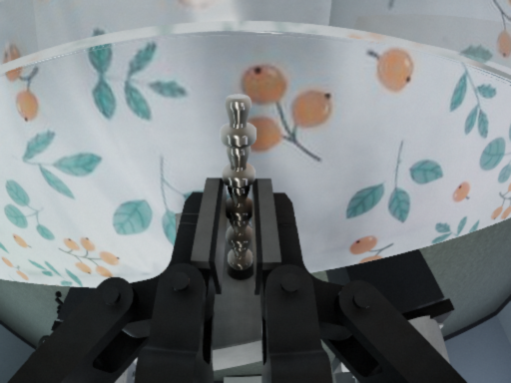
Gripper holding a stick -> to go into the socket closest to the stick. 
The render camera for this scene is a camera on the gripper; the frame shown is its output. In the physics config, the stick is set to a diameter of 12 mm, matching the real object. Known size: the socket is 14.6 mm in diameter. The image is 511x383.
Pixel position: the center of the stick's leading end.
(240, 261)
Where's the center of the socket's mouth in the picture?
(240, 268)
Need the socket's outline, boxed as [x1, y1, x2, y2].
[226, 256, 255, 280]
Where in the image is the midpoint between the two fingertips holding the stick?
(239, 208)
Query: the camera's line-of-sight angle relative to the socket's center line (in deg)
37°
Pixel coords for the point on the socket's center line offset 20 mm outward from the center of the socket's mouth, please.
(240, 240)
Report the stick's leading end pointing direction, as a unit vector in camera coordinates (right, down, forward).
[-0.03, 0.81, 0.59]
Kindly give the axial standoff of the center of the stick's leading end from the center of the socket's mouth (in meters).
0.0031 m
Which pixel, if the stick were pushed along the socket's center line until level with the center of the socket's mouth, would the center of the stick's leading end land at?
(240, 265)
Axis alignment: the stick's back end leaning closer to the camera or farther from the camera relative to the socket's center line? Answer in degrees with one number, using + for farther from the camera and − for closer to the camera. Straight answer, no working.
-1
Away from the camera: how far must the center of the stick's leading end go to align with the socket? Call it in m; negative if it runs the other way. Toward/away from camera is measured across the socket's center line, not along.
-0.0015
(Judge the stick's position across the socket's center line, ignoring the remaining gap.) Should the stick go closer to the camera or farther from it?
Closer
